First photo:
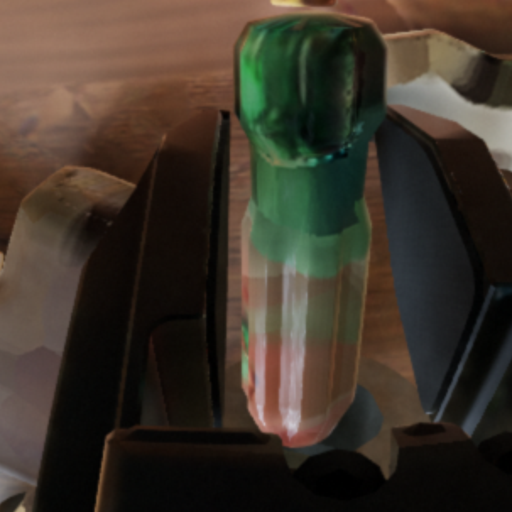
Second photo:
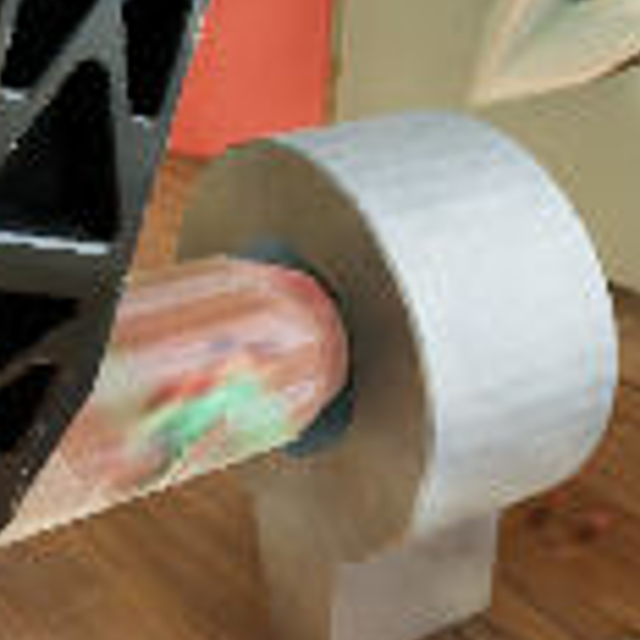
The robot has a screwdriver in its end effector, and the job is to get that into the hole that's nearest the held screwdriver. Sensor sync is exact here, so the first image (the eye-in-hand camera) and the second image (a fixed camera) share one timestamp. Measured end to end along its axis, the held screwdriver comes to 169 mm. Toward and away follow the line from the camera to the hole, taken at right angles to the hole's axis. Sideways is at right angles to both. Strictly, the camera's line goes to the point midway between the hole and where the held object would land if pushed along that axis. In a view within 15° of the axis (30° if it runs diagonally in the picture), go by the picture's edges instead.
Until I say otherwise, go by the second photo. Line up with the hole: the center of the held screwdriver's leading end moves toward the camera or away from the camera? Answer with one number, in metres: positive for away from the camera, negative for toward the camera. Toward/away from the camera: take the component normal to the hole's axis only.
0.0069
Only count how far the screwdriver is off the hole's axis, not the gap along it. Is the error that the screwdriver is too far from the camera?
No
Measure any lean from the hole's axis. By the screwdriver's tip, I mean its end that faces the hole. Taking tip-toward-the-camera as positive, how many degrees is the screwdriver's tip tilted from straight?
-3 degrees
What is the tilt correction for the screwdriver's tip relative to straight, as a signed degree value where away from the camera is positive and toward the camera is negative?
-3°
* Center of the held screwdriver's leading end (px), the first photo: (296, 424)
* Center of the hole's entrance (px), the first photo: (319, 413)
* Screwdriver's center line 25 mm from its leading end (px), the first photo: (302, 329)
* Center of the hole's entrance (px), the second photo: (281, 345)
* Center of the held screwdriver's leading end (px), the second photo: (306, 333)
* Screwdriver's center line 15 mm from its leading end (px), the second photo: (202, 366)
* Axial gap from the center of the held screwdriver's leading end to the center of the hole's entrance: 0.0006 m
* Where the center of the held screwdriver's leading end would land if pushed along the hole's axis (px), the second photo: (311, 331)
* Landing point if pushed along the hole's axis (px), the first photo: (296, 426)
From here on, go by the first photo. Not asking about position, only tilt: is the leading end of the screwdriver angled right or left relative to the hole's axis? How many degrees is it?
Right, 3 degrees
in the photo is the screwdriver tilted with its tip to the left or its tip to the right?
right
